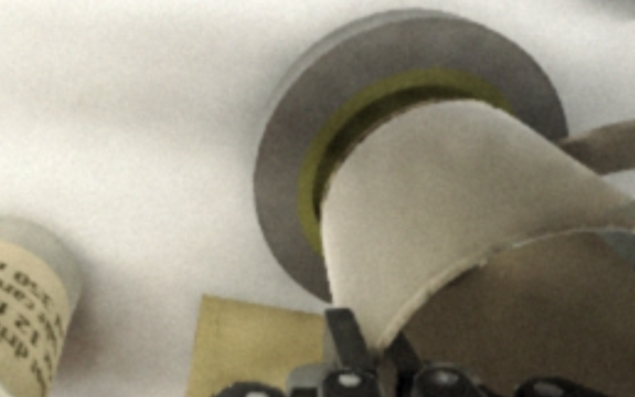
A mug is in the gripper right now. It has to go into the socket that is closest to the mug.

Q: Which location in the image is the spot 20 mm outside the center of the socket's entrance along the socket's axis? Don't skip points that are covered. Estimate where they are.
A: [422, 203]
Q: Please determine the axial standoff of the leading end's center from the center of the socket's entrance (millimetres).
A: 35 mm
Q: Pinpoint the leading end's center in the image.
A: [426, 205]
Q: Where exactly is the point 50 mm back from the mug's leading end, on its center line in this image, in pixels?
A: [469, 273]
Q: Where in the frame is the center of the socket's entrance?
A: [410, 185]
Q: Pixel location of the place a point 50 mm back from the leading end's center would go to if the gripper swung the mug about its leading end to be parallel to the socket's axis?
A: [468, 270]
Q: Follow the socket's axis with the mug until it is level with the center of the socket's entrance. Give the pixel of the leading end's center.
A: [405, 173]
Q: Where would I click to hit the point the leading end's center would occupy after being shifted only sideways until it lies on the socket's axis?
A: [432, 219]
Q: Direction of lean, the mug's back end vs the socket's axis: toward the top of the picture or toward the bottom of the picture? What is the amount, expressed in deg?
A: Down, 1°
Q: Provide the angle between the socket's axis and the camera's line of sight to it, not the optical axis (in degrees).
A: 26°
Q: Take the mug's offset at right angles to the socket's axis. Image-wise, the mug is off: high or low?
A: High
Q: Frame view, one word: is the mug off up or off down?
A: up
